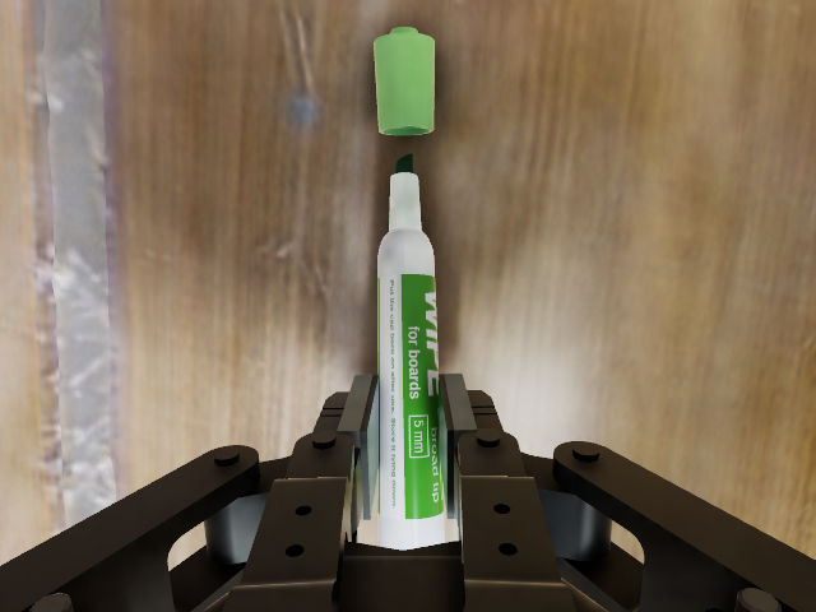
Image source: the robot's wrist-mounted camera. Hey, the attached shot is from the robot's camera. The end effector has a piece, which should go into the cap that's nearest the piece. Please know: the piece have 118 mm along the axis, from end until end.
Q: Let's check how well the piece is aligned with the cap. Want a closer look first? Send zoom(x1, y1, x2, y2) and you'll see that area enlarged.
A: zoom(330, 90, 490, 250)
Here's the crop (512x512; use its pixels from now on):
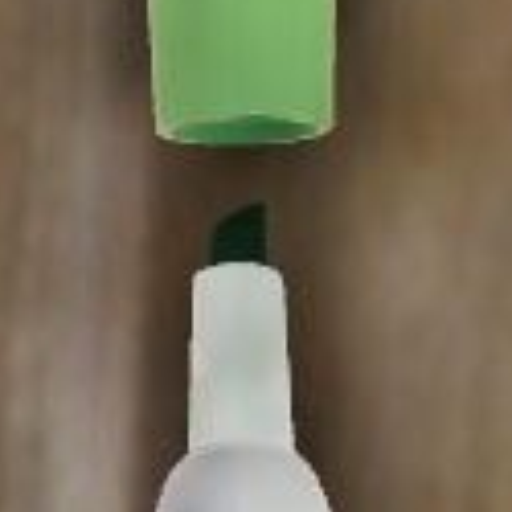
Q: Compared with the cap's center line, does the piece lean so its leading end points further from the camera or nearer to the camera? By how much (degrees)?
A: further, 14 degrees
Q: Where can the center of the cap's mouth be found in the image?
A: (244, 131)
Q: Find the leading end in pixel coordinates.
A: (246, 203)
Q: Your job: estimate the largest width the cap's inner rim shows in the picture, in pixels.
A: 151 px
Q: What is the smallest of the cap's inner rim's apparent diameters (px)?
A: 24 px
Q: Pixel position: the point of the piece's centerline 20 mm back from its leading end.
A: (250, 421)
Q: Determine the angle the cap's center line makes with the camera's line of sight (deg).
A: 81 degrees
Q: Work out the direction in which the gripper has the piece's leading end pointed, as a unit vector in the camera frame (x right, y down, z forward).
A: [-0.02, -0.99, 0.10]
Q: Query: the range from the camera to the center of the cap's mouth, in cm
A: 16.7 cm
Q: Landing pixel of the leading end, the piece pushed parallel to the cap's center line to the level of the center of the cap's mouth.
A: (244, 134)
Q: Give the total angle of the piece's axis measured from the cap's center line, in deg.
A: 14 degrees
